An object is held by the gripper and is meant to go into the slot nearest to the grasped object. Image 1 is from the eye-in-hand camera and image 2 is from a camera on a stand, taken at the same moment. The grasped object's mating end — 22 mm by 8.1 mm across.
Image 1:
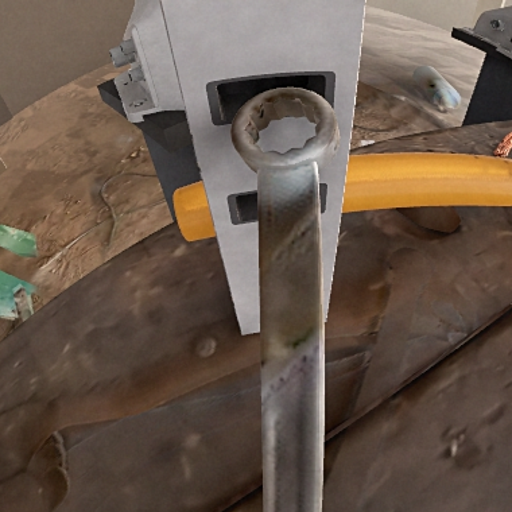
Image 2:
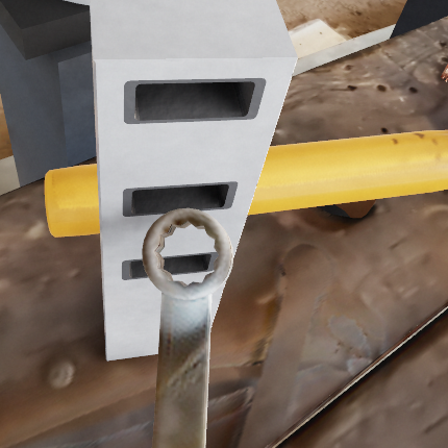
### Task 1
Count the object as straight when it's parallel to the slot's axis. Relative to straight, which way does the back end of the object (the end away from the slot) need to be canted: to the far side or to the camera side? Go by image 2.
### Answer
Camera side
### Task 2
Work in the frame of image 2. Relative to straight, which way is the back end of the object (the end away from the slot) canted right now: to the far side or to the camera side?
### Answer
Far side
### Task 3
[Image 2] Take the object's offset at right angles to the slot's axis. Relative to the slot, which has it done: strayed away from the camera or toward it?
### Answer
toward
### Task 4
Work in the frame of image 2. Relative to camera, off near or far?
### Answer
Near
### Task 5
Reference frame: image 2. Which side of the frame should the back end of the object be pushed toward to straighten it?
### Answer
Right
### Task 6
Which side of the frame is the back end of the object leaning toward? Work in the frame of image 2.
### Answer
Left
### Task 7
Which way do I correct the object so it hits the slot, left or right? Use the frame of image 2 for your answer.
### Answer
left
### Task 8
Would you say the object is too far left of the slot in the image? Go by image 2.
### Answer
No
